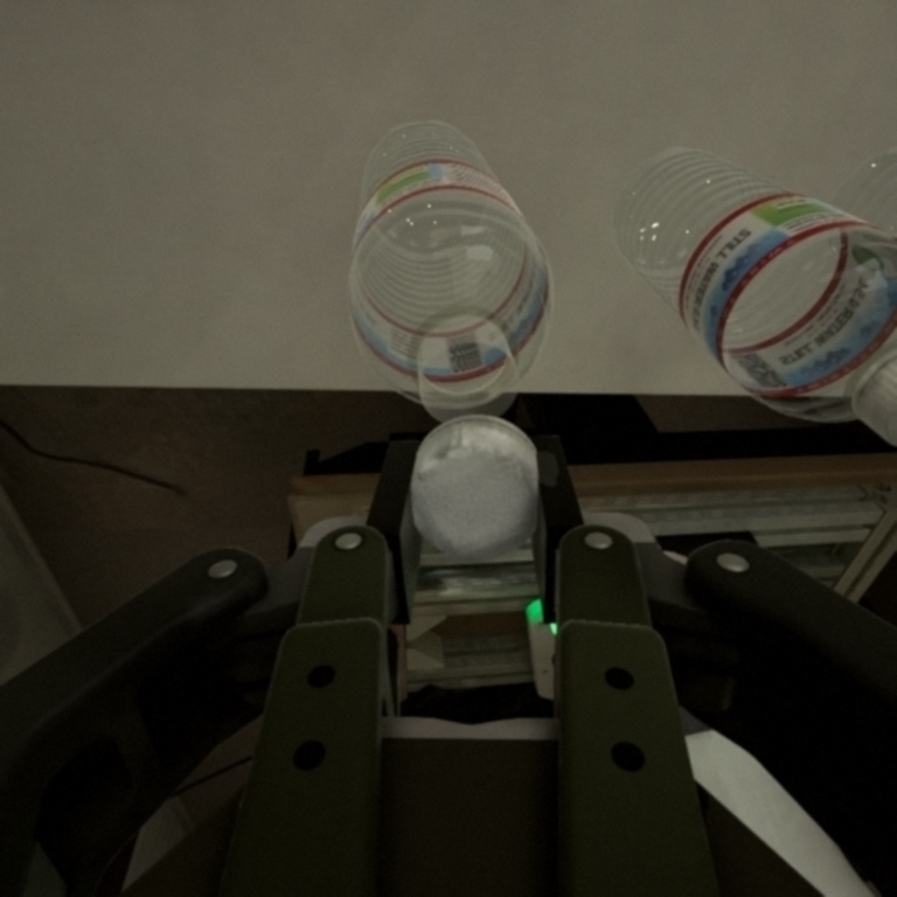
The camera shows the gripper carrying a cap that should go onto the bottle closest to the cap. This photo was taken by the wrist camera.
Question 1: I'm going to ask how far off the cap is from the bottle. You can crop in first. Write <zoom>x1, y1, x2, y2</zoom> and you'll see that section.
<zoom>240, 210, 650, 620</zoom>
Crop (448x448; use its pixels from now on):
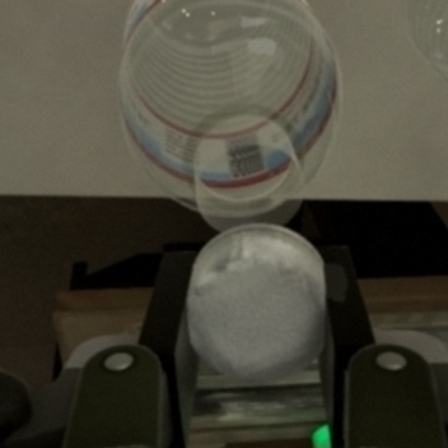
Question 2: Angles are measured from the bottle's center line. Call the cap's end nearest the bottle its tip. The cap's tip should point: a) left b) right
a
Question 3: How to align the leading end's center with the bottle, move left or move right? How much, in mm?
right, 2.2 mm
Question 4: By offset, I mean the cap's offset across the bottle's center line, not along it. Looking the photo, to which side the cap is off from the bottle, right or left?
Left
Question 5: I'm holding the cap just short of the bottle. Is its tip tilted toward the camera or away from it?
Away from the camera.
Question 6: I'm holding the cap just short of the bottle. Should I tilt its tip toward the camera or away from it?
Toward the camera.
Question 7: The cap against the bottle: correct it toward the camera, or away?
toward the camera
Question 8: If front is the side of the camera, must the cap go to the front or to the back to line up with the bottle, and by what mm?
To the front, 9.1 mm.
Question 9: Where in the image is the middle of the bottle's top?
(244,163)
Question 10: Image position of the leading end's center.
(258,286)
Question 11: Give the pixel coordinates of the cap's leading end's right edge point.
(327,276)
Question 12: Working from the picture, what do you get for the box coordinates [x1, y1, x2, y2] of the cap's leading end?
[191, 223, 328, 344]
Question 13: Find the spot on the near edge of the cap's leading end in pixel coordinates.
(247,224)
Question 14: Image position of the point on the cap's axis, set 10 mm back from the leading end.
(257,312)
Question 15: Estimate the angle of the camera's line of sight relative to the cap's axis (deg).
29 degrees
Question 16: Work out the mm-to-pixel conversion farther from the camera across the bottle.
3.6
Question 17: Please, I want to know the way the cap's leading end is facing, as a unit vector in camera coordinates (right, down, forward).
[0.07, -0.44, 0.89]
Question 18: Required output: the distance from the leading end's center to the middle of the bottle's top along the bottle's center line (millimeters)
34.6 mm
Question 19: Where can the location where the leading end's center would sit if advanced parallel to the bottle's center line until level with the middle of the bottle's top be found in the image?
(241,196)
